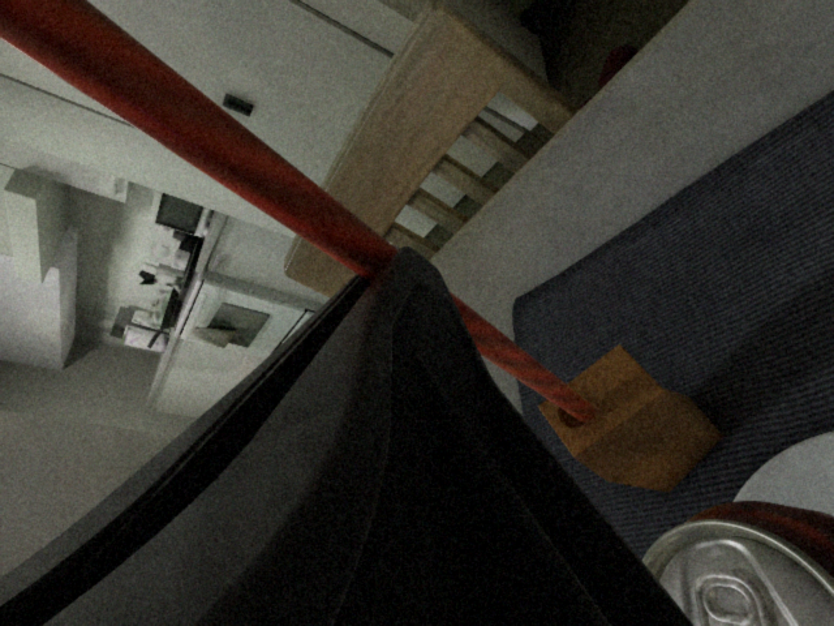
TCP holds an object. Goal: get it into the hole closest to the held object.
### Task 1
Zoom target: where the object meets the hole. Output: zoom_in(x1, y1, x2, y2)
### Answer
zoom_in(520, 360, 660, 500)
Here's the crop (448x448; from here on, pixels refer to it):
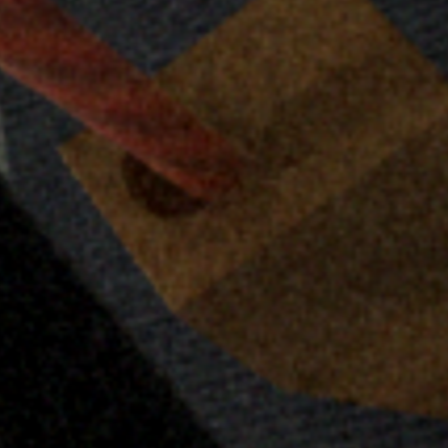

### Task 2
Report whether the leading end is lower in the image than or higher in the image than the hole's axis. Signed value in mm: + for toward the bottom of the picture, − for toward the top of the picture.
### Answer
2

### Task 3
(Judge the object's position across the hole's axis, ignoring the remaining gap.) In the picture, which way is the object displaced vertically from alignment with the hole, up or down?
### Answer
Down

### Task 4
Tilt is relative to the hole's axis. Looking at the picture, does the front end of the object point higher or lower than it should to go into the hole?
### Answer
higher

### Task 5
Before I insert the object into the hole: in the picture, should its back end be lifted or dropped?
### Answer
Lifted

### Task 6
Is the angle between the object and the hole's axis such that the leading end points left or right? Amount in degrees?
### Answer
1° left

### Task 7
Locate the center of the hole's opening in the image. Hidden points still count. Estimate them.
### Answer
[173, 167]

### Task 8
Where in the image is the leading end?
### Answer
[210, 168]

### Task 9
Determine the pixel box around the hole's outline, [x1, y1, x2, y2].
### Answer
[122, 116, 227, 219]

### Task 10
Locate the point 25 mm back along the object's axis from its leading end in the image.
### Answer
[155, 127]

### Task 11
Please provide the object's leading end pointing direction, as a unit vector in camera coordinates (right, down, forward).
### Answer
[0.53, 0.35, 0.78]

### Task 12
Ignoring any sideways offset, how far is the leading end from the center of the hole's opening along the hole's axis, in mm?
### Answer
3 mm

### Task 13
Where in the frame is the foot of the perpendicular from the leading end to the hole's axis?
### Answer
[167, 161]

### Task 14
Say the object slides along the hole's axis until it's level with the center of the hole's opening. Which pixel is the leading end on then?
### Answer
[217, 174]
